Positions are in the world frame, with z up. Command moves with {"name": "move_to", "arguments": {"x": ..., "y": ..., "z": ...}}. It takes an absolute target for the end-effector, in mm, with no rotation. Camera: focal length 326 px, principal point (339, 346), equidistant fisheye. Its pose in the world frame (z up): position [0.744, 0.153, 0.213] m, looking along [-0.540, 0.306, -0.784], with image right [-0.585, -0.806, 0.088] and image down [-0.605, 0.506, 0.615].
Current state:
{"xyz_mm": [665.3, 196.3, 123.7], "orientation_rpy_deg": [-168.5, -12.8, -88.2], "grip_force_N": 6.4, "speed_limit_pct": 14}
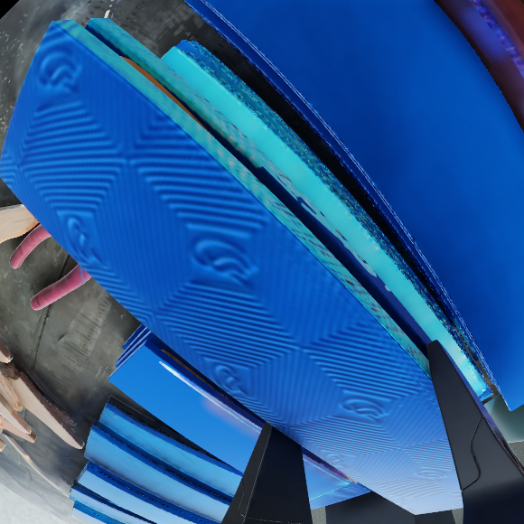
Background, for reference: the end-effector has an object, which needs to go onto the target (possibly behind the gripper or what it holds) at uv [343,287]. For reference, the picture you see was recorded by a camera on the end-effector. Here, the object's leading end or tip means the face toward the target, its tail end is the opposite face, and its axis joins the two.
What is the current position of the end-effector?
[665.3, 196.3, 123.7]
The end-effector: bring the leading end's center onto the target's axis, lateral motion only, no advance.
{"name": "move_to", "arguments": {"x": 665.4, "y": 193.9, "z": 123.7}}
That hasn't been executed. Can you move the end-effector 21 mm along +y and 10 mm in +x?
{"name": "move_to", "arguments": {"x": 675.3, "y": 217.3, "z": 123.7}}
